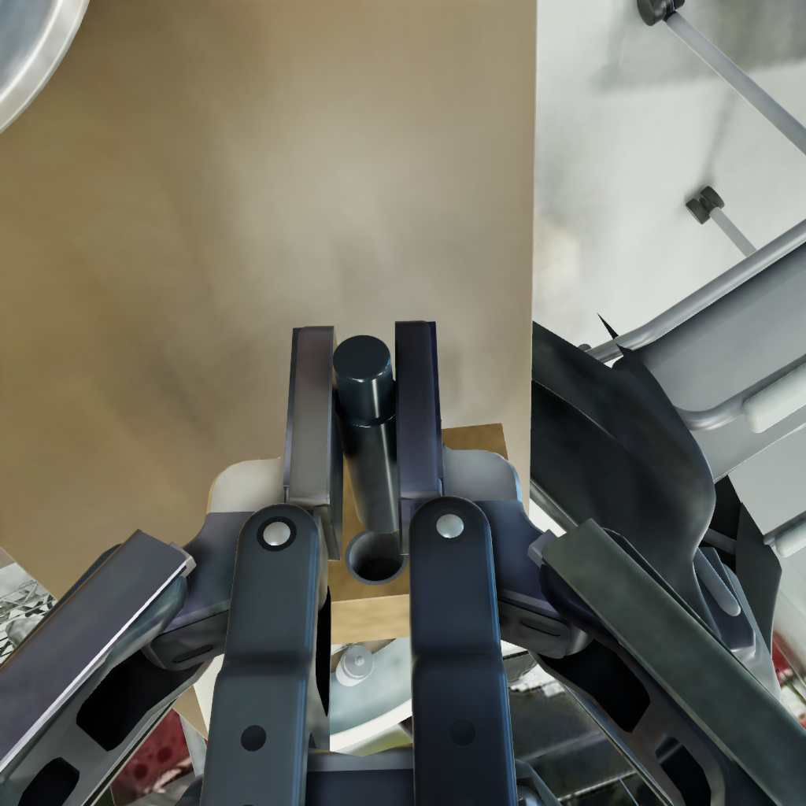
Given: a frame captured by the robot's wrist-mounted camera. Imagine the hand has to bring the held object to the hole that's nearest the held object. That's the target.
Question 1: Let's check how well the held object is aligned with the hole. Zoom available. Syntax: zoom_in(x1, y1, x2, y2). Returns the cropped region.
zoom_in(230, 340, 580, 690)
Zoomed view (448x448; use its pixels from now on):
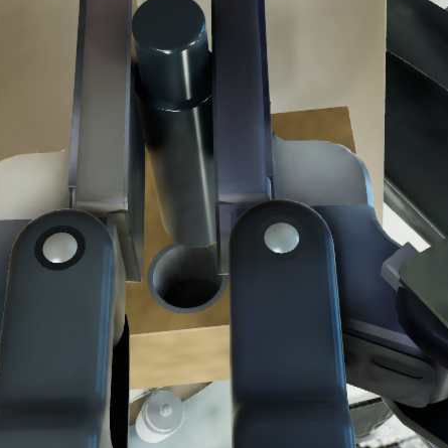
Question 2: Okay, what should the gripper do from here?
Tilt the held object's tail end 3° further from the camera, pivoting on its leading end. Move the held object 3.5 mm to the left and 5.3 mm further from the camera. Then guide it straight in.
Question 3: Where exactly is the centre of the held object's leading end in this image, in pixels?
[197, 215]
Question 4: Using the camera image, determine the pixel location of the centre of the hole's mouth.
[187, 275]
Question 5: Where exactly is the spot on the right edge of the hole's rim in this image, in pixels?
[222, 269]
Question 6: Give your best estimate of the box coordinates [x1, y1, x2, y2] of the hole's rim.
[153, 244, 223, 308]
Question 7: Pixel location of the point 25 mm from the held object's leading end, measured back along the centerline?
[186, 139]
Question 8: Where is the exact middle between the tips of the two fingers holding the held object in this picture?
[175, 24]
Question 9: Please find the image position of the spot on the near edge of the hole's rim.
[193, 307]
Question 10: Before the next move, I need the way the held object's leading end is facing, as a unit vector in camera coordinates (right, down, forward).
[0.05, 0.56, 0.83]
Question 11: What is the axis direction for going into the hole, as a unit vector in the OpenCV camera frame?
[0.06, 0.60, 0.80]
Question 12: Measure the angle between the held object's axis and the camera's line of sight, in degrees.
27°
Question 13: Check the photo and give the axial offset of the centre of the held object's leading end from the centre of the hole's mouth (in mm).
30.5 mm
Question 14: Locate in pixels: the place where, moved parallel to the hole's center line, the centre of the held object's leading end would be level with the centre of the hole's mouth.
[210, 297]
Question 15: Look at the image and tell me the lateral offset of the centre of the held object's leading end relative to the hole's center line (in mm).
6.3 mm
